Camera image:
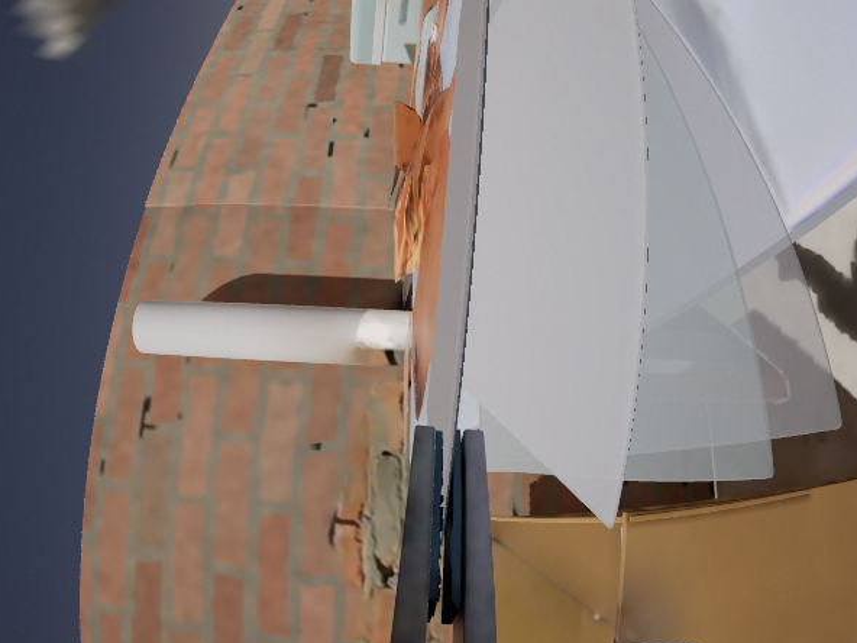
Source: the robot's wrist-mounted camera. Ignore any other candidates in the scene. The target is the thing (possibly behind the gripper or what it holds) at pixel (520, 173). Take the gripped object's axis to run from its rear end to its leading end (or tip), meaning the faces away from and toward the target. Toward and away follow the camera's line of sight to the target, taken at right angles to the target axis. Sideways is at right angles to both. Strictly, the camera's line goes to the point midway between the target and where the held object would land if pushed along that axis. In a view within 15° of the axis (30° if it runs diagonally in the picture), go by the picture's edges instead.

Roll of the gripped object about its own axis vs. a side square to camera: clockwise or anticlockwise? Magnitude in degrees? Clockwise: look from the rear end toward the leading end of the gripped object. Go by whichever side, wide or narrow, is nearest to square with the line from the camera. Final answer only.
Anticlockwise, 14°
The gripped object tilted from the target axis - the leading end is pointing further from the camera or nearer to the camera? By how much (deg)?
Nearer, 6°
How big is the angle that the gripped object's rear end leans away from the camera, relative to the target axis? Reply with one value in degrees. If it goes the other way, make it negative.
6
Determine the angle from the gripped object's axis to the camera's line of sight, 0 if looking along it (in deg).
86°
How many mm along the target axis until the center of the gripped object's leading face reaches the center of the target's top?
26 mm
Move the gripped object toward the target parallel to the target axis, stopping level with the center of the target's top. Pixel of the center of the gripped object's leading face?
[519, 180]
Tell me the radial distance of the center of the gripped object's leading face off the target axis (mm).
3 mm
